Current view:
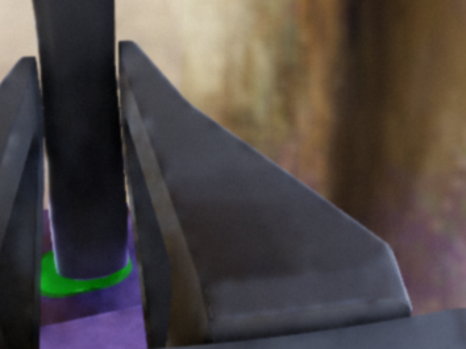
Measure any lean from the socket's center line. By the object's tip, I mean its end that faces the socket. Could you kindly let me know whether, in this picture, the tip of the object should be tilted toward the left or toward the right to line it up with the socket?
The tip should be tilted toward the right.

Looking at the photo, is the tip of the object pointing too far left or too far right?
It's pointing too far left.

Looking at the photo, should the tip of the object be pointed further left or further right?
It should be pointed further right.

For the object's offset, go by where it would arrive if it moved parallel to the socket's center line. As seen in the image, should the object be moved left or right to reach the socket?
Left

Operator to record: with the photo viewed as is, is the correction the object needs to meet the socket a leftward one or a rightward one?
Leftward

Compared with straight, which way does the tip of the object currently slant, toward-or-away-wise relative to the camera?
Away from the camera

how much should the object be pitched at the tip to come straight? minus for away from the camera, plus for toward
+2°

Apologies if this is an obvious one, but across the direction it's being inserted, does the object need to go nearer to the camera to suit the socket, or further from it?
further

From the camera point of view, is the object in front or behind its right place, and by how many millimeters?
In front, 4 mm

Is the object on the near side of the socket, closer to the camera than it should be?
Yes
